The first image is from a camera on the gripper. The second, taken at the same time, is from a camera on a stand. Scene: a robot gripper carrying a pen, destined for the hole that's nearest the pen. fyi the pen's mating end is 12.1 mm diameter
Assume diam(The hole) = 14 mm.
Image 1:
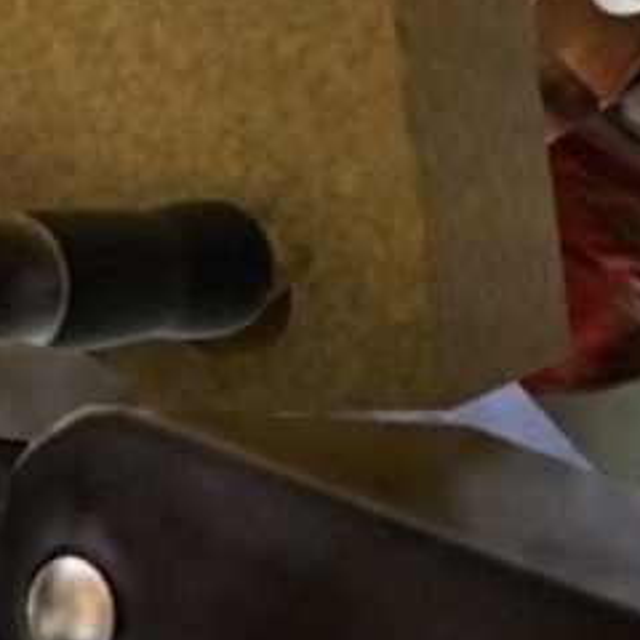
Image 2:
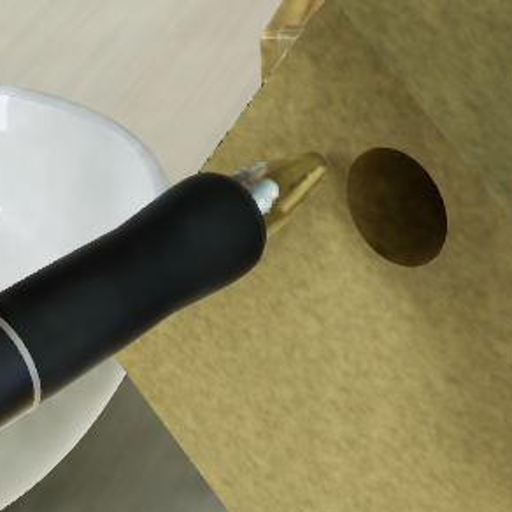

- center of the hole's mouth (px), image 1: [228, 291]
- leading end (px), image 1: [300, 258]
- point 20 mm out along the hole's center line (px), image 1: [122, 316]
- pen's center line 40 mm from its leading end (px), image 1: [55, 281]
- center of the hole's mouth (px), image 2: [395, 207]
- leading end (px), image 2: [319, 162]
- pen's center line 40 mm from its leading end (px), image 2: [49, 329]
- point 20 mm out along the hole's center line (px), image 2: [272, 280]
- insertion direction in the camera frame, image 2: [0.72, -0.43, 0.54]
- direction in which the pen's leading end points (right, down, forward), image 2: [0.72, -0.48, 0.50]
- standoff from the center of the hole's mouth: 2.1 mm
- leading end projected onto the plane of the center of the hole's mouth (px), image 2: [331, 155]
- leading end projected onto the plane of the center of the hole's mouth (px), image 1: [309, 256]
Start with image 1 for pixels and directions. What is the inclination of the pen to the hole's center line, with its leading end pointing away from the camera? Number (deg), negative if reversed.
-1
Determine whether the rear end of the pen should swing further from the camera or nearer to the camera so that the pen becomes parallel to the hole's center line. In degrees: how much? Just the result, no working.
nearer, 1°
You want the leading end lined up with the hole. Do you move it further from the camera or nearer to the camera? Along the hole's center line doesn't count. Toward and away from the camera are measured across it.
further
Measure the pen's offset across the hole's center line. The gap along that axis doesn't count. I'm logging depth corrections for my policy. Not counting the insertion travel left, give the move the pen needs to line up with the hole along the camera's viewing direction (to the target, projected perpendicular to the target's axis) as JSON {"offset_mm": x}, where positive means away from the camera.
{"offset_mm": 9.8}
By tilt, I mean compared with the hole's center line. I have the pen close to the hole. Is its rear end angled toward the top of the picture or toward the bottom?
Top
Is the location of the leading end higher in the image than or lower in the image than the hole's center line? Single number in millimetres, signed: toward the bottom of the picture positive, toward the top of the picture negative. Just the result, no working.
-1.5
